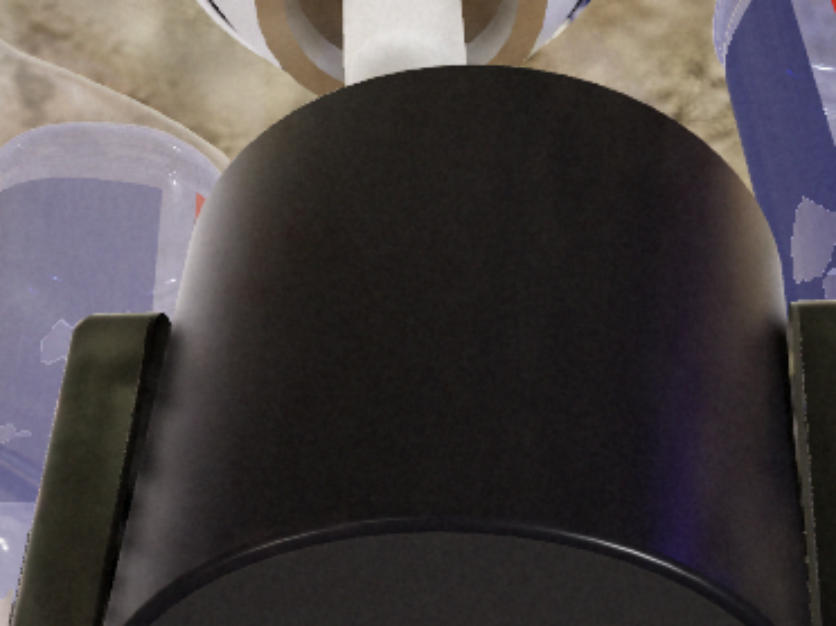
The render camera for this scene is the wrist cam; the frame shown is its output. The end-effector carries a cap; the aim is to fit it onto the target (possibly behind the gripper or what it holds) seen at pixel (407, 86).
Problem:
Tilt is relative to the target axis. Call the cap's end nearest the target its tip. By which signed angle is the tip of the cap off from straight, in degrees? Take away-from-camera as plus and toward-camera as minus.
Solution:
+1.6°
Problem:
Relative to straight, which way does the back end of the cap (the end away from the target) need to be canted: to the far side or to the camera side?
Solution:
Far side
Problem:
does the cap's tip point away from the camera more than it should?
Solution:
yes
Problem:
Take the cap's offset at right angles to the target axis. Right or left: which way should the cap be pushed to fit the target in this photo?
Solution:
It should be pushed to the left.
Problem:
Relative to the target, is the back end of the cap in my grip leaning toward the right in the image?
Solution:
No
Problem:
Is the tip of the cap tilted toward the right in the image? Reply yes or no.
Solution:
yes
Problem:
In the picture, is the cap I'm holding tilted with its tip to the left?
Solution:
No
